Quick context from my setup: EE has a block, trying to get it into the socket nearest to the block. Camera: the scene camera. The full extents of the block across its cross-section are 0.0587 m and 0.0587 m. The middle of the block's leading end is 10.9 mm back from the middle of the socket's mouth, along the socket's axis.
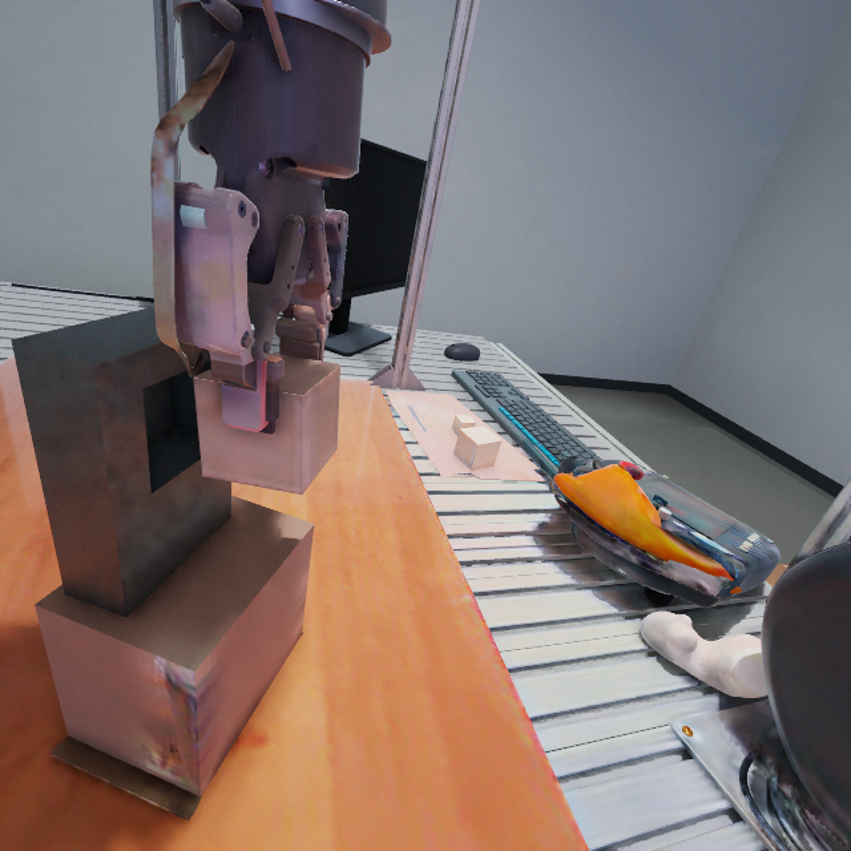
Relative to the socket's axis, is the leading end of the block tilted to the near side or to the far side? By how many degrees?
Near side, 1°
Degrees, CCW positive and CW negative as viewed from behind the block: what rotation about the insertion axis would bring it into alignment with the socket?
2°
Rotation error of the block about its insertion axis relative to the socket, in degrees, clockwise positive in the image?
+2
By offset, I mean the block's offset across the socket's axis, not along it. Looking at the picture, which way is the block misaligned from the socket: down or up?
Up
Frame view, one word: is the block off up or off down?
up
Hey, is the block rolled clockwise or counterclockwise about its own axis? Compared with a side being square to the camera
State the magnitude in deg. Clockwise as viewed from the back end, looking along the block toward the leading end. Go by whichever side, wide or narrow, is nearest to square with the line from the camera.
Counterclockwise, 26°
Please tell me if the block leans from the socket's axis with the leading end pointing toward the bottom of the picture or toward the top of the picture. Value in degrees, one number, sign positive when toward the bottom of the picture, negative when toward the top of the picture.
7
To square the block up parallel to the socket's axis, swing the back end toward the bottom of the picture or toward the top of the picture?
Down
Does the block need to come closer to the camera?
Yes.
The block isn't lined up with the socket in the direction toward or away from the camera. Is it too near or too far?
Too far
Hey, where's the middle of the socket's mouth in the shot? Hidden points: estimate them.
(188, 420)
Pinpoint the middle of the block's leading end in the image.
(227, 409)
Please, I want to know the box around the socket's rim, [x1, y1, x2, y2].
[142, 354, 222, 493]
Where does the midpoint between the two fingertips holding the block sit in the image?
(277, 411)
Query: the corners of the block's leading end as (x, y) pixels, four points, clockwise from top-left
(192, 377), (250, 349), (253, 434), (202, 476)
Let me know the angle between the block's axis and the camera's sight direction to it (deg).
61°
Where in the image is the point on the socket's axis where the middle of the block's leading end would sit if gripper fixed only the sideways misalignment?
(206, 426)
